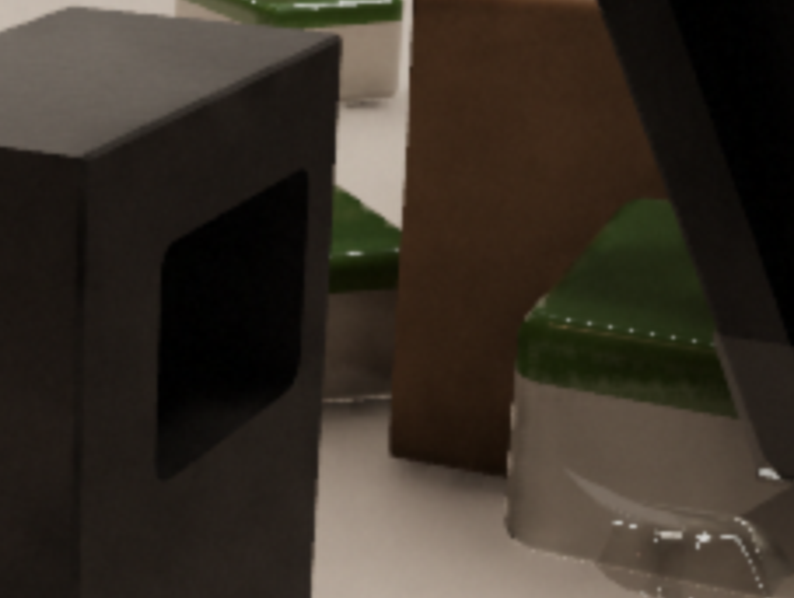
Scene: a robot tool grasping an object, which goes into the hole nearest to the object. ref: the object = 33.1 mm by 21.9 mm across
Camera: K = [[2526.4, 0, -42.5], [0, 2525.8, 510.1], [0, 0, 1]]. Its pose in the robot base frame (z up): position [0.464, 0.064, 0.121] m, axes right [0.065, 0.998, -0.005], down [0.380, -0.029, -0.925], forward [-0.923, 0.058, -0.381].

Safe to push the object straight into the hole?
Not yet. Twist the object 6° clockwise, as seen from its tail end. Move the object 1 mm toward the bottom of the picture and 2 mm to the far side. Then slide it straight in.
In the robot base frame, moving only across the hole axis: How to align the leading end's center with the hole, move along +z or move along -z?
-z
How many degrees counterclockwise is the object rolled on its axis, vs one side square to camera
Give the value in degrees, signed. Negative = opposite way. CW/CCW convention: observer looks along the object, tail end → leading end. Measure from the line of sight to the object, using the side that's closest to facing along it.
25
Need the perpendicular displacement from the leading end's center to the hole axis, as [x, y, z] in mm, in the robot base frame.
[-1.2, 0.8, -1.5]
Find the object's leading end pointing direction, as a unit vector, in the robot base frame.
[-0.54, -0.84, 0.02]
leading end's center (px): (559, 363)
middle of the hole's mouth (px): (235, 320)
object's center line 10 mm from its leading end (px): (673, 383)
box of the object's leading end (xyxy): [494, 190, 621, 548]
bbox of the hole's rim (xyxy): [154, 163, 310, 491]
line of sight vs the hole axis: 68°
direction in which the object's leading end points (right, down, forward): [-0.88, -0.20, 0.44]
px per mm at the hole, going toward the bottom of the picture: 10.6
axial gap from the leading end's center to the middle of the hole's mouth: 32 mm
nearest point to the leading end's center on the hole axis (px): (563, 374)
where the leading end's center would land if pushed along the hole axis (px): (229, 310)
